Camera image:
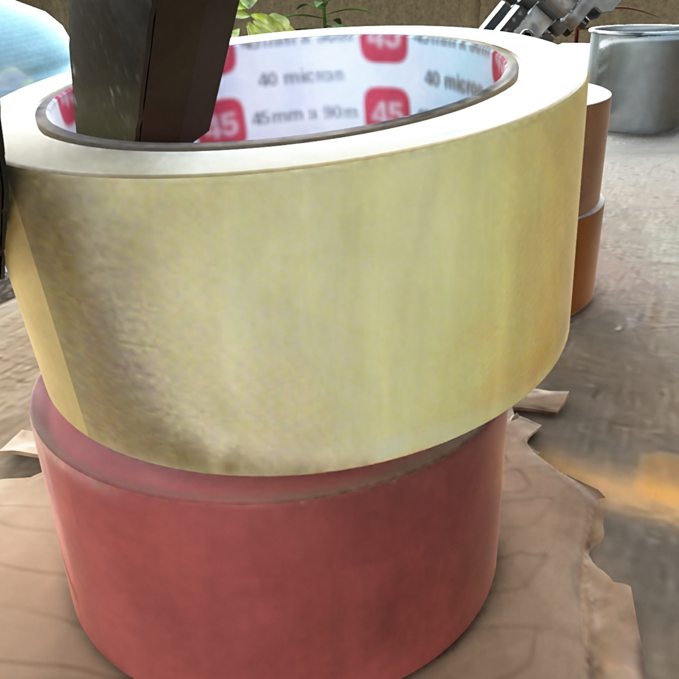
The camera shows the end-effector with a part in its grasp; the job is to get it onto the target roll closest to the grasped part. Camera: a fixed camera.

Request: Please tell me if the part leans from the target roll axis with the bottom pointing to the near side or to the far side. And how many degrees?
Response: Far side, 5°
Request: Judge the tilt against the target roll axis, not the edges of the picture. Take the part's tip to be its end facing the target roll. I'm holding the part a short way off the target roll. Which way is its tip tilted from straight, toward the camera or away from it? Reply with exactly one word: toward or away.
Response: away
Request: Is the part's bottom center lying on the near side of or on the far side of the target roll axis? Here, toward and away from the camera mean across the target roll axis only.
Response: Near side
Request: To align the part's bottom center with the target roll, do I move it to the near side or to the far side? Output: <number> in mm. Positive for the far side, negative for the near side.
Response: 11
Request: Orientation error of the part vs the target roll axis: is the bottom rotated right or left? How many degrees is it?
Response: Right, 4°
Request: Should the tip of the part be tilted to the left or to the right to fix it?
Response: The tip should be tilted to the left.
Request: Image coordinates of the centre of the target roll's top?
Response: (273, 358)
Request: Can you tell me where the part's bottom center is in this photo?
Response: (306, 312)
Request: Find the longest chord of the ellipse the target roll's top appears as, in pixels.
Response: 482 px
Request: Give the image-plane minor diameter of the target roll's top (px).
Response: 222 px
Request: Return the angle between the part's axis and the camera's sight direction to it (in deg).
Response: 62°
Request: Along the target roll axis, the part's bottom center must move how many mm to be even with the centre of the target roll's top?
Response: 15 mm
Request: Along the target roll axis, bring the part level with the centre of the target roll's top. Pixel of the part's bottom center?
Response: (309, 379)
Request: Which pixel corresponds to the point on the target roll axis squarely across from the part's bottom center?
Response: (268, 294)
